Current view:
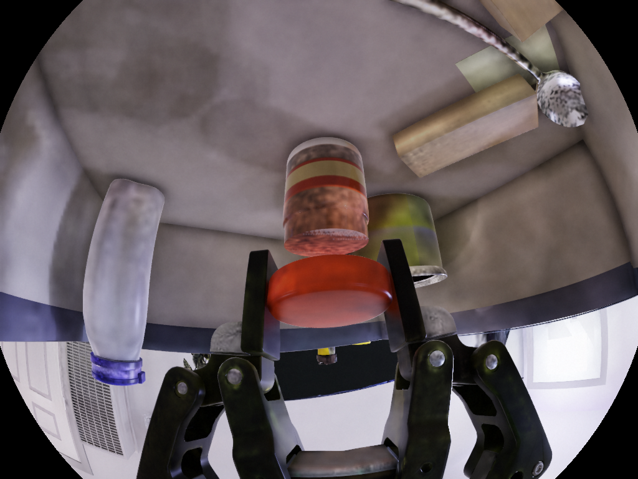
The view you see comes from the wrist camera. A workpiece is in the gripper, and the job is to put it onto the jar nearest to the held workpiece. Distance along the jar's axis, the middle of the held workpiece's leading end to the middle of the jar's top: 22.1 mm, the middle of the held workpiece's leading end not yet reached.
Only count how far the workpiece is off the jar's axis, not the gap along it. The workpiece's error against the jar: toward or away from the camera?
Toward
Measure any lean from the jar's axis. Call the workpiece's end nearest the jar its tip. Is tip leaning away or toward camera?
away
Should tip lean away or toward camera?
toward
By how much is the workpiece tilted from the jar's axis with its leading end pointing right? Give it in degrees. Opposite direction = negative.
-1
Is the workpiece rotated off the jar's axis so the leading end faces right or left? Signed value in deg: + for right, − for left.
-1
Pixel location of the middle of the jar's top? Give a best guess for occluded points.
(326, 245)
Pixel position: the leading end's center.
(329, 285)
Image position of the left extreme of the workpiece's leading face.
(269, 289)
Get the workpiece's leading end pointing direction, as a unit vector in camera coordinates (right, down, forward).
[-0.04, -0.81, 0.59]
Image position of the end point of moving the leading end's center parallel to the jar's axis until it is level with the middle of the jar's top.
(325, 228)
